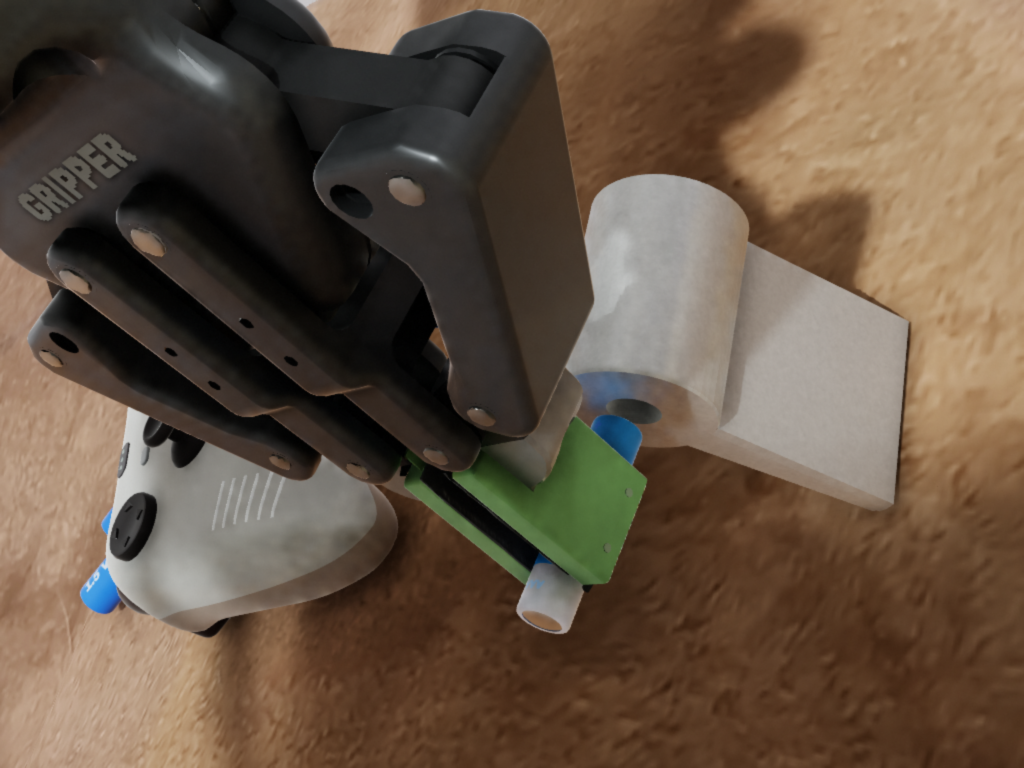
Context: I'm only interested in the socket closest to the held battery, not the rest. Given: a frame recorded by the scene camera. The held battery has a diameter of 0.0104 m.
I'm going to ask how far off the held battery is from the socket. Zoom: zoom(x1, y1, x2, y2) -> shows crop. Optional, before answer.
zoom(540, 350, 690, 500)
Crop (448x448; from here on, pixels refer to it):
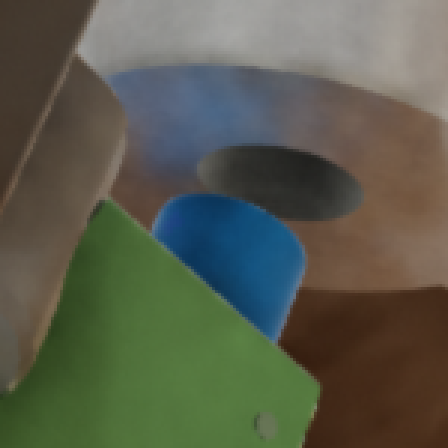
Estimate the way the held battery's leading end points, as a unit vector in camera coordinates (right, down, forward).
[0.37, -0.80, 0.48]
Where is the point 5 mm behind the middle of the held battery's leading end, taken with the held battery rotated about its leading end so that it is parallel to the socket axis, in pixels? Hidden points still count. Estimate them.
[226, 288]
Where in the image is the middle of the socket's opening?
[280, 183]
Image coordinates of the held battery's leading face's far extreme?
[232, 257]
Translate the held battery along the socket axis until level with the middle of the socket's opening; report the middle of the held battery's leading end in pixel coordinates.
[243, 201]
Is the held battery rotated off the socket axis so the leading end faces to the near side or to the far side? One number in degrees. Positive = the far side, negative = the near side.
5
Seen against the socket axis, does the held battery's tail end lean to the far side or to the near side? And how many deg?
Near side, 5°
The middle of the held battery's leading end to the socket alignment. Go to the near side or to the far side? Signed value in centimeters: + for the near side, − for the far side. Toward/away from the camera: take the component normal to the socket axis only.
0.38
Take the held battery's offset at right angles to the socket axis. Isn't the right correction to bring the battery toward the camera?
Yes
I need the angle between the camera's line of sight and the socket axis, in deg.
65°
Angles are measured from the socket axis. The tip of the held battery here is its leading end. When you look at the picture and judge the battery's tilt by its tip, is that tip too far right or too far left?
The tip is too far right.
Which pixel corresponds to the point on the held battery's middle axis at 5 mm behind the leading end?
[215, 282]
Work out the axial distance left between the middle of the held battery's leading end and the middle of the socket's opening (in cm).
0.15 cm
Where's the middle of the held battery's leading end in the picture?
[239, 221]
